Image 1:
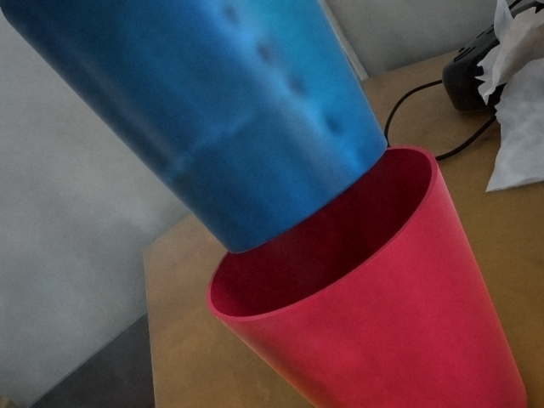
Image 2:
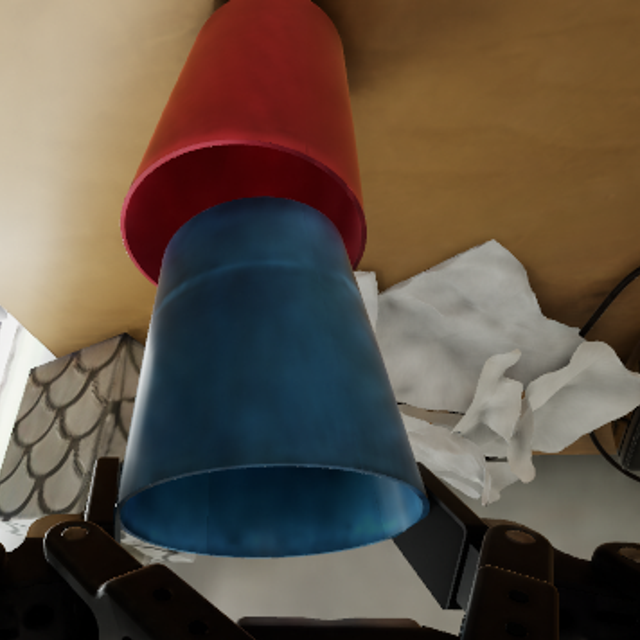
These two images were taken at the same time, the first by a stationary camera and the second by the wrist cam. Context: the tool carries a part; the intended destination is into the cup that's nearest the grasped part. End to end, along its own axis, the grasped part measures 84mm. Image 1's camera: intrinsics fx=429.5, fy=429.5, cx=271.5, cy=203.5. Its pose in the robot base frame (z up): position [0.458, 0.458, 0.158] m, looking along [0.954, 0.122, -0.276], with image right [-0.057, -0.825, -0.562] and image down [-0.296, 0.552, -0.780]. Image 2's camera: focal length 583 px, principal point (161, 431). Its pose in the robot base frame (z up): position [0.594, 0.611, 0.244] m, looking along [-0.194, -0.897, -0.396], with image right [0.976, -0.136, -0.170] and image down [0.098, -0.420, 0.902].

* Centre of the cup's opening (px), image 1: (311, 222)
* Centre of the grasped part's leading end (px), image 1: (306, 196)
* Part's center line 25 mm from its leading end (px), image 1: (257, 127)
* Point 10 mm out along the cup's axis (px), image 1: (292, 196)
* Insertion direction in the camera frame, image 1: [0.56, 0.78, 0.28]
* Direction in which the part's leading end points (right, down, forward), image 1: [0.58, 0.81, 0.13]
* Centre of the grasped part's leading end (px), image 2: (251, 266)
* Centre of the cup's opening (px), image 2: (239, 244)
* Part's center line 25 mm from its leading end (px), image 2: (255, 331)
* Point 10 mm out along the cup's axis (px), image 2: (235, 269)
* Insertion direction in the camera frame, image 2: [0.17, -0.90, 0.40]
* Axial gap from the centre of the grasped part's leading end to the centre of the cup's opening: 6 mm
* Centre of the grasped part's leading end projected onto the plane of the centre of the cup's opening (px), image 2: (253, 251)
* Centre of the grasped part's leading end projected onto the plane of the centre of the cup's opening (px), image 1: (317, 212)
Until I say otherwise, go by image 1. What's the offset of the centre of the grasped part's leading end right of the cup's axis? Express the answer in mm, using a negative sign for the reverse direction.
3
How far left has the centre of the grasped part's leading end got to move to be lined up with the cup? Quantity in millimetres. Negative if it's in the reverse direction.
3
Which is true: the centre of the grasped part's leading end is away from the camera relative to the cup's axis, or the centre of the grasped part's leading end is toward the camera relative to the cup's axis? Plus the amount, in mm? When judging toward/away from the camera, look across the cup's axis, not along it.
4 mm away
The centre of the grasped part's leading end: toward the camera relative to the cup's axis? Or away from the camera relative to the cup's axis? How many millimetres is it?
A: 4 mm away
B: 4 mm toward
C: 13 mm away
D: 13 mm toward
A
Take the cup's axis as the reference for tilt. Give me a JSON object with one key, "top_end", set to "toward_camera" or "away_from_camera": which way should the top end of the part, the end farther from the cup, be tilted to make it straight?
{"top_end": "toward_camera"}
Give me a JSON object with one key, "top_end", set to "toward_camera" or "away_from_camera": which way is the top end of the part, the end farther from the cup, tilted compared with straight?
{"top_end": "away_from_camera"}
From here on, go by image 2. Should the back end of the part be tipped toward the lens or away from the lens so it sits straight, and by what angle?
Away from the lens, 2°
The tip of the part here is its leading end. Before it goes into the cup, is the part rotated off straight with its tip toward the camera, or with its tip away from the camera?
It's rotated with its tip away from the camera.
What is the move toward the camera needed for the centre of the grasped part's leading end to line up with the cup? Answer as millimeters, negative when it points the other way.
2
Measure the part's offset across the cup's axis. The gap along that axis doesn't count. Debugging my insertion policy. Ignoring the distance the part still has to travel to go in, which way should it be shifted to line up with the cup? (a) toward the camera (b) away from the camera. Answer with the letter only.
a
